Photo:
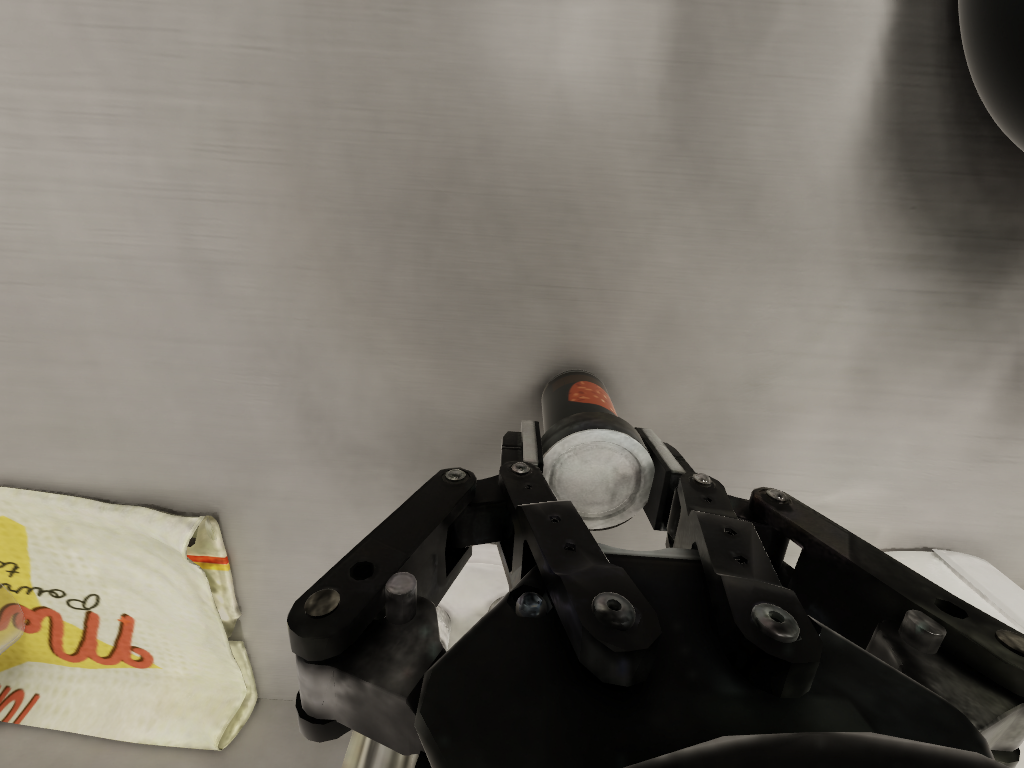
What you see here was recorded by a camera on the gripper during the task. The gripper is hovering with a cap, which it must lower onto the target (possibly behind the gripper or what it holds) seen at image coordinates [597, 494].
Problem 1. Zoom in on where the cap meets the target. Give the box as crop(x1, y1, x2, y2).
crop(380, 280, 680, 580)
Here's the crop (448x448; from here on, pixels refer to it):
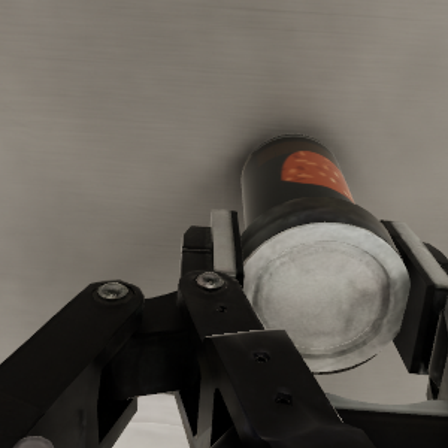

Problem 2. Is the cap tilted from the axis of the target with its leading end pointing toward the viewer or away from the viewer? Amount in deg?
Away, 1°

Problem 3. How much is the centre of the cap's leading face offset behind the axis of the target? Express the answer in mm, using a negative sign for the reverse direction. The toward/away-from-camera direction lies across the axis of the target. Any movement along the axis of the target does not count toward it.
-27

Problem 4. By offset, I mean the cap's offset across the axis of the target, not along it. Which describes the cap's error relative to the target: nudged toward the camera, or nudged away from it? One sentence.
It's nudged toward the camera.
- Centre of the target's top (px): (324, 320)
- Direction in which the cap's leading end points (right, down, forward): [0.02, -0.39, 0.92]
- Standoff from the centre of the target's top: 13 mm
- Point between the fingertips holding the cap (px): (301, 245)
